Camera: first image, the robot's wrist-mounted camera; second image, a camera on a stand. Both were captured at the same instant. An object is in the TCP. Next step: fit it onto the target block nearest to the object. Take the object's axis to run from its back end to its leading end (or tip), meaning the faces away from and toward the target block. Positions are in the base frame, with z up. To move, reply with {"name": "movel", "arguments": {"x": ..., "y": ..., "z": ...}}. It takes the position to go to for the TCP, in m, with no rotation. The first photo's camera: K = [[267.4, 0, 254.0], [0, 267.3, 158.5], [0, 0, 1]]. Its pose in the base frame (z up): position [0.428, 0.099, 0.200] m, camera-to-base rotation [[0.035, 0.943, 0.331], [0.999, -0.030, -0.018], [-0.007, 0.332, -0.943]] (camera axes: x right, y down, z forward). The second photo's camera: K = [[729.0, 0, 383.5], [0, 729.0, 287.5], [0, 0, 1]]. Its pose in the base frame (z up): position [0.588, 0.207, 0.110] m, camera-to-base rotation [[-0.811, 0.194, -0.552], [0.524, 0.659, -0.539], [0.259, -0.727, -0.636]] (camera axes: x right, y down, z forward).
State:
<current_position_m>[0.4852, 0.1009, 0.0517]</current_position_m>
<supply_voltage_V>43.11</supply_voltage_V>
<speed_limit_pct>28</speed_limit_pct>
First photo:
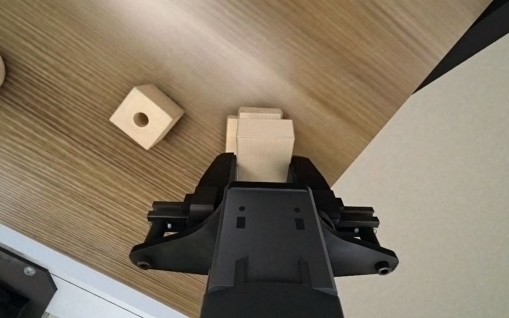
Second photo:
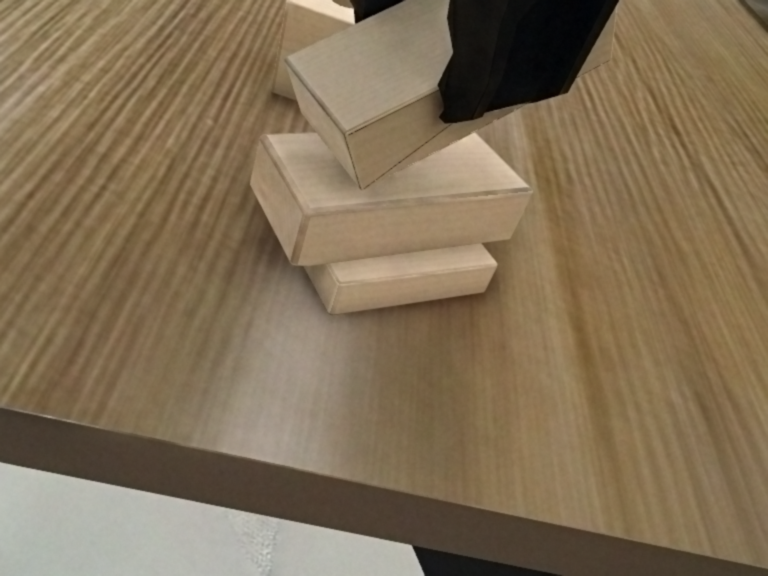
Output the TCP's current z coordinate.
0.0517 m
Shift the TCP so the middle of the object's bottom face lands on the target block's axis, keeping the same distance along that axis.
{"name": "movel", "arguments": {"x": 0.4905, "y": 0.0983, "z": 0.0517}}
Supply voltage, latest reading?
43.11 V
